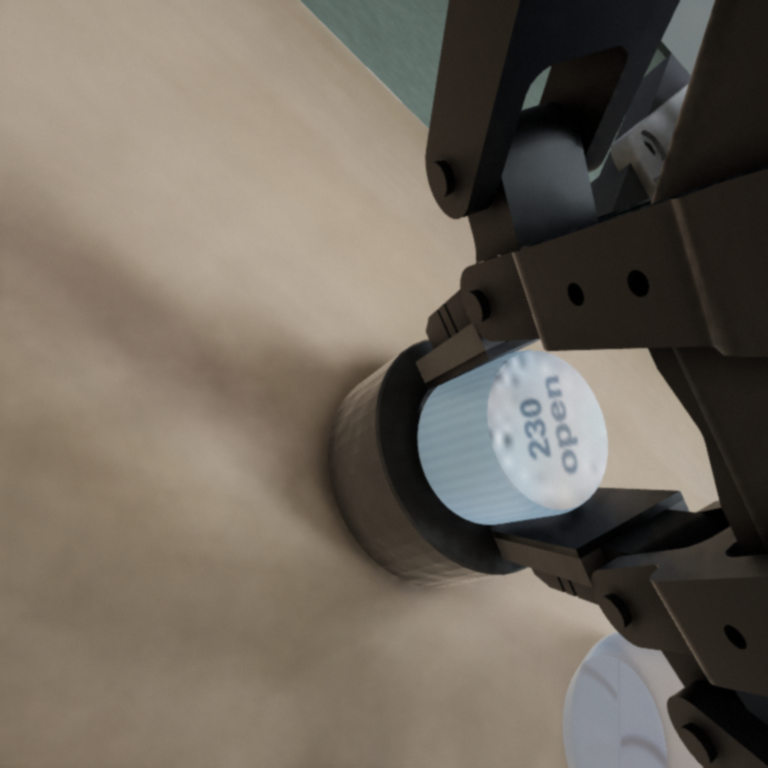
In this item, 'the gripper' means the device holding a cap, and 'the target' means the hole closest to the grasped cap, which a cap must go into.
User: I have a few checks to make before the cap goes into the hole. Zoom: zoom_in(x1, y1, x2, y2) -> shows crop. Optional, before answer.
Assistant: zoom_in(320, 350, 590, 620)
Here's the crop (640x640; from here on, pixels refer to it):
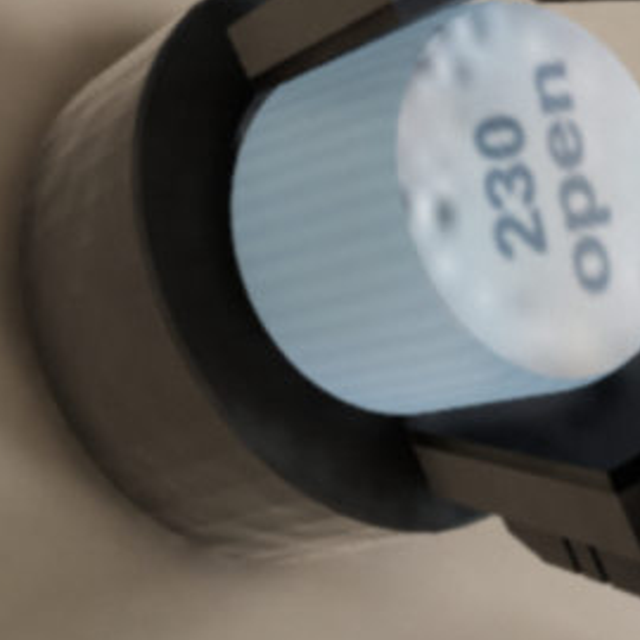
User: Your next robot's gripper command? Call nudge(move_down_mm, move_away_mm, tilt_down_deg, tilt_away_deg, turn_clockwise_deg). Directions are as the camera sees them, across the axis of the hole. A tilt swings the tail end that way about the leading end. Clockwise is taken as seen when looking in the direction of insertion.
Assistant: nudge(0.0, 4.3, -6, 7, 0)
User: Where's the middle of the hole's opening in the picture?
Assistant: (380, 230)
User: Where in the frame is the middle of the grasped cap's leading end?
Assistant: (377, 230)
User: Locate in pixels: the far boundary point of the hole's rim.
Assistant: (487, 180)
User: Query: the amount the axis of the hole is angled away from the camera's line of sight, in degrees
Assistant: 47°
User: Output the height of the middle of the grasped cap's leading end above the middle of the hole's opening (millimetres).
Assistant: 3.7 mm
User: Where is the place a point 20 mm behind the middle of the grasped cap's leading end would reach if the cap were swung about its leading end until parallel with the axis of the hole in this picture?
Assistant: (535, 157)
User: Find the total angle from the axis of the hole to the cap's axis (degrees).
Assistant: 9°
